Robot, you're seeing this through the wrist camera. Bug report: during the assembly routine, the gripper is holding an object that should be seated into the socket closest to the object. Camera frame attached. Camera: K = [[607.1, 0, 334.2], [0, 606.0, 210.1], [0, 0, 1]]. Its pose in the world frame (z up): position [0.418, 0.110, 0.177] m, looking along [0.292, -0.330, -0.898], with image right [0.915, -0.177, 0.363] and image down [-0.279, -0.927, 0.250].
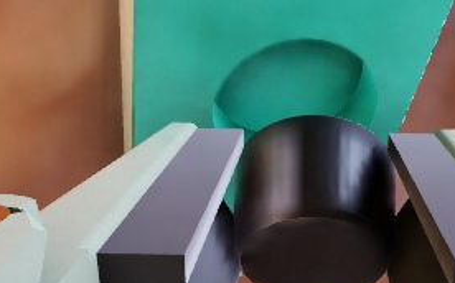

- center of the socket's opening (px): (297, 110)
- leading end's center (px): (315, 174)
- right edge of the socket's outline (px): (377, 88)
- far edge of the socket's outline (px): (312, 166)
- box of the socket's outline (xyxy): [212, 38, 377, 170]
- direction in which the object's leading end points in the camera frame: [-0.02, -0.76, 0.65]
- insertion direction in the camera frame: [-0.22, -0.74, 0.64]
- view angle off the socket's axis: 41 deg
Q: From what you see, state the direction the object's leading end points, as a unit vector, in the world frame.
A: [0.39, 0.49, -0.78]
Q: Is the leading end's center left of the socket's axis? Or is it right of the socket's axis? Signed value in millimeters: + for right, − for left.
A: 0.0
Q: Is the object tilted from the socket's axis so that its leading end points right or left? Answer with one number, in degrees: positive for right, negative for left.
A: +11
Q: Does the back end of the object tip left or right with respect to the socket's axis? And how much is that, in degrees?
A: left, 11 deg
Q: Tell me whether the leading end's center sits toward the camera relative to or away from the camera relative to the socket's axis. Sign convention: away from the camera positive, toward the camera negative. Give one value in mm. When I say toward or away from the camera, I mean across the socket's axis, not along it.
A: +2.1
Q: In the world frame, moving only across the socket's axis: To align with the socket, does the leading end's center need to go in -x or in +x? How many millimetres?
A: -x, 0.4 mm
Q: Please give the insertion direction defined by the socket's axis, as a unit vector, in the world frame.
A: [0.19, 0.51, -0.84]
